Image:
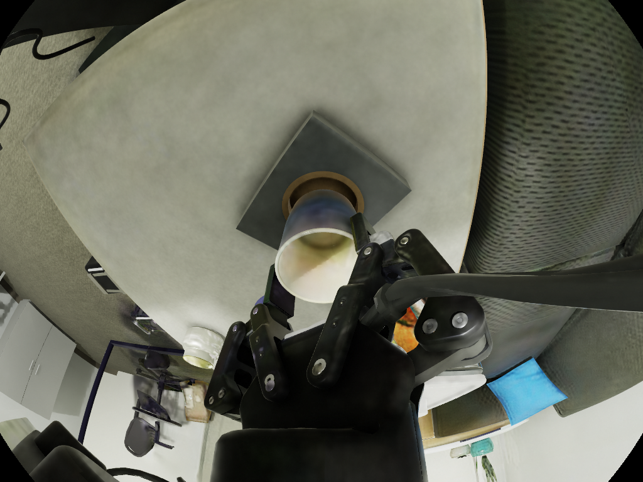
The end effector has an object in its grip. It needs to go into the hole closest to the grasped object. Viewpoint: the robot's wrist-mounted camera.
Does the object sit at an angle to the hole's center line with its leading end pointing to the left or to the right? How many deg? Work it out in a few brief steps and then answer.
Leading end at [323, 218]
50 mm back along its center line: [323, 254]
If it were straight, that would be at [322, 261]
The difference has a component of 0.8 px to the right
At about 1.47 px/mm, that's 0.8 / 1.47 = 0.5 mm
Its back end leans asin(0.5 / 50) = 1° that way, so its leading end points to the left
So: left, 1°

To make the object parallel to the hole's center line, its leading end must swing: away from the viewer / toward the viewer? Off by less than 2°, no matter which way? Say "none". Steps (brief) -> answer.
If it were straight, the object would be seen about 37° from end-on
It's seen about 30° from end-on
Its back end leans 37 - 30 = 7° toward the viewer, so its leading end points away from the viewer
So: toward
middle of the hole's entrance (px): [322, 208]
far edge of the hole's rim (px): [322, 234]
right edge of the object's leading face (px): [355, 218]
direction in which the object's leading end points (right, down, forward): [0.00, -0.57, 0.82]
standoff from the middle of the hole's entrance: 14.4 mm
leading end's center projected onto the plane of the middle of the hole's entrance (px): [323, 208]
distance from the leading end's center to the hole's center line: 0.5 mm
